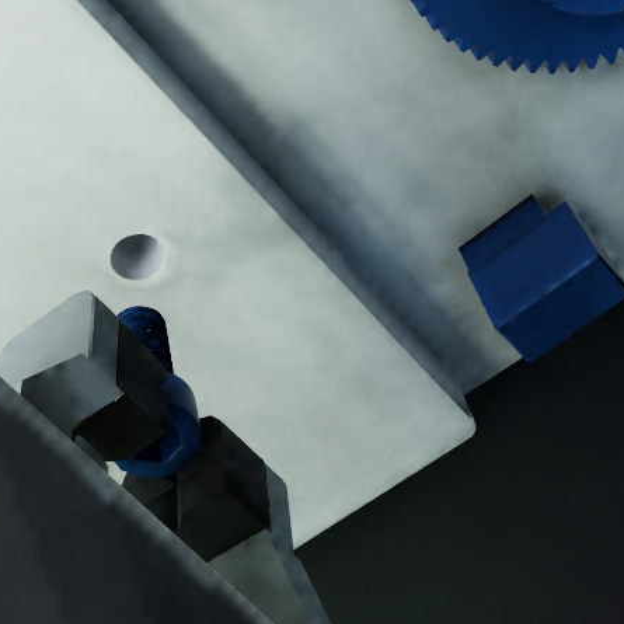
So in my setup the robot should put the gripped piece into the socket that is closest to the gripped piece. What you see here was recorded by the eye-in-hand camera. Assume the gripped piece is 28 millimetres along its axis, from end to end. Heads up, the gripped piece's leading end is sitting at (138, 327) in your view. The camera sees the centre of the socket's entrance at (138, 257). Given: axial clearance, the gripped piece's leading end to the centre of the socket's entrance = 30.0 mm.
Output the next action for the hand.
Tilt the gripped piece's back end 5 deg away from the viewer, pivoting on its leading end. Shift the gripped piece 1.8 mm to the right and 8.5 mm away from the viewer. Then push it straight in.
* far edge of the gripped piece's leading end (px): (142, 349)
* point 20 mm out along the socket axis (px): (151, 329)
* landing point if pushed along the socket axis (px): (119, 217)
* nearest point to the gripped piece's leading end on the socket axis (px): (158, 369)
